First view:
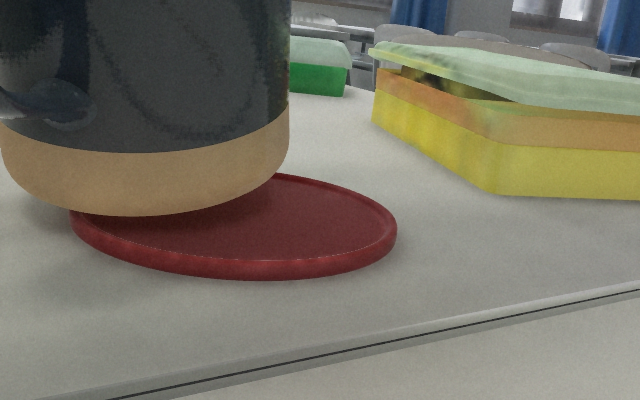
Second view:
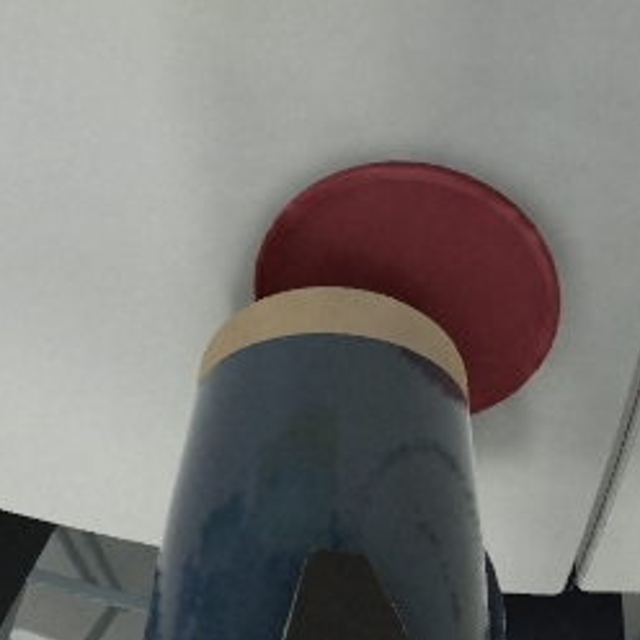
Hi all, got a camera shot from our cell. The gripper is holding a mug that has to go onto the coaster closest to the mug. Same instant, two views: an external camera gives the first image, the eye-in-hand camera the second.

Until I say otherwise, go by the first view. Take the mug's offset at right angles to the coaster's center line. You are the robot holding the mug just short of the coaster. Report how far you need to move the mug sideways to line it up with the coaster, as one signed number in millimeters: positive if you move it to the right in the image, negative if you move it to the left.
+24.6 mm
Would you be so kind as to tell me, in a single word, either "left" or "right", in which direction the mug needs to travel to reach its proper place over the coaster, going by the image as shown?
right
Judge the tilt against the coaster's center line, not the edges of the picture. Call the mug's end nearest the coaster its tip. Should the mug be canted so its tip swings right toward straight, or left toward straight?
Left
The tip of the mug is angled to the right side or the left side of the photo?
It is angled to the right side.
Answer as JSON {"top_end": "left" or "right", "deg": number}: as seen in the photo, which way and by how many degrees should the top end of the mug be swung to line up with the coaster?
{"top_end": "right", "deg": 5.3}
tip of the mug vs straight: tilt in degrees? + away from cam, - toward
+11.1°
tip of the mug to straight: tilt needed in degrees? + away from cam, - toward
-11.1°
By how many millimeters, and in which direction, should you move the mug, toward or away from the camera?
11.2 mm toward the camera
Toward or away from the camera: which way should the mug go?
Toward the camera
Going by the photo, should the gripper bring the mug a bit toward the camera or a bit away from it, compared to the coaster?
A bit toward the camera, 11.2 mm.
